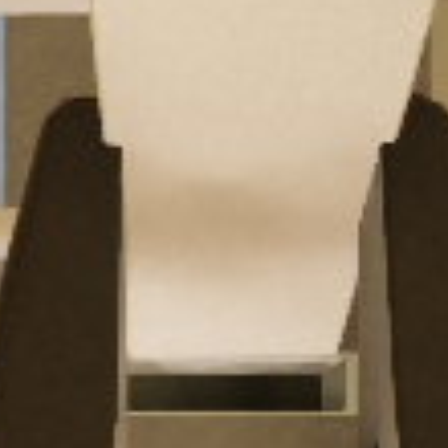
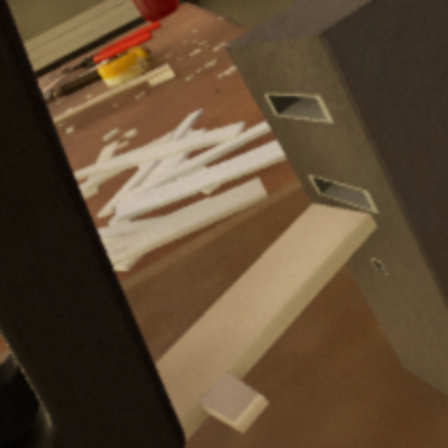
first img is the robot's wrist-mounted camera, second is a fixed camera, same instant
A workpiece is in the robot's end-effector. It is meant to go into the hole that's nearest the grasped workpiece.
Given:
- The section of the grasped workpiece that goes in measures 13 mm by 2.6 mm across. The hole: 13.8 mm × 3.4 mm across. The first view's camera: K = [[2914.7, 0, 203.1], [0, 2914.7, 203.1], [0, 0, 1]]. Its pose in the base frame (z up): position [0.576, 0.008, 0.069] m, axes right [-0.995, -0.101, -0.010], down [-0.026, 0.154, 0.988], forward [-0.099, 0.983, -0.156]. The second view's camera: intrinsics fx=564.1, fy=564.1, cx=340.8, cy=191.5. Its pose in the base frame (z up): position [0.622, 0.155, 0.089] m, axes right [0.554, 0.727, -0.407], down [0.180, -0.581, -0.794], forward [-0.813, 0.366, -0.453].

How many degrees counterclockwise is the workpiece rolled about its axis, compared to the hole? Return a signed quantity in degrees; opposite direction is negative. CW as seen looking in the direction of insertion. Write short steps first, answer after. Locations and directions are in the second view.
Across its leading end, its midline runs from (339, 206) to (348, 219)
Matched to the hole, that would run from (339, 206) to (348, 219)
So it's rolled about 0°
=> 0

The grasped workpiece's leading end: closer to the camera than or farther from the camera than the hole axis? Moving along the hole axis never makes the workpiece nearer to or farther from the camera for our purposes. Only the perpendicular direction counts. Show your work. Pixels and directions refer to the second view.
Leading end at (343, 213), hole at (340, 192)
Gap along the axis ≈ 1.2 mm
Pushed straight in, it lands at (349, 208)
Its miss has a component of 2.7 px farther from the camera
Scale that way ≈ 2.49 px/mm
Offset = 2.7 / 2.49 = 1.1 mm
=> Farther

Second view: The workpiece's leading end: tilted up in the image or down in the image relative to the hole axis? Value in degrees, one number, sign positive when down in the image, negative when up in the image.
-7

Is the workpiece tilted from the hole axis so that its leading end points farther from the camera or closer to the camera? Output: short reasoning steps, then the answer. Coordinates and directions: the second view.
If it were straight, the workpiece would be seen about 70° from end-on
It's seen about 67° from end-on
Its back end leans 70 - 67 = 3° closer to the camera, so its leading end points farther from the camera
=> Farther

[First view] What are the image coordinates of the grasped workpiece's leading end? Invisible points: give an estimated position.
(231, 336)

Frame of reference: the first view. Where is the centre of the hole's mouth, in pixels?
(235, 383)

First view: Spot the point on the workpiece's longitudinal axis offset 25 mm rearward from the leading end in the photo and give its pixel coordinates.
(234, 244)

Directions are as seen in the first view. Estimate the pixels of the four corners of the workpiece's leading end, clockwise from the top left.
(125, 316), (336, 314), (337, 355), (125, 358)

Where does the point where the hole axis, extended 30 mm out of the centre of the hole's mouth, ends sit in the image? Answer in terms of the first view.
(300, 329)

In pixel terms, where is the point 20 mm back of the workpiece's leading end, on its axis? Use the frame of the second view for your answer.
(248, 316)

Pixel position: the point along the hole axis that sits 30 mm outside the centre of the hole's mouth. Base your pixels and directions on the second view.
(166, 331)

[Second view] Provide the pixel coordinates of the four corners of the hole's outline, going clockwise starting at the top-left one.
(311, 176), (363, 191), (373, 210), (321, 193)

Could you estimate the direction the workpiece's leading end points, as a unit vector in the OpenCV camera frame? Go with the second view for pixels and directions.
[0.63, -0.66, 0.41]

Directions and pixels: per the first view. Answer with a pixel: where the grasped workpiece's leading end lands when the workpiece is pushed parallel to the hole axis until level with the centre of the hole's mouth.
(229, 338)

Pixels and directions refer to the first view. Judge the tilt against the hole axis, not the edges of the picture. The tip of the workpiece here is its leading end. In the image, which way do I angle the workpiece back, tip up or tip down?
Tip up

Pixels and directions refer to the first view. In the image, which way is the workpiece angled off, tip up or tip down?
Tip down
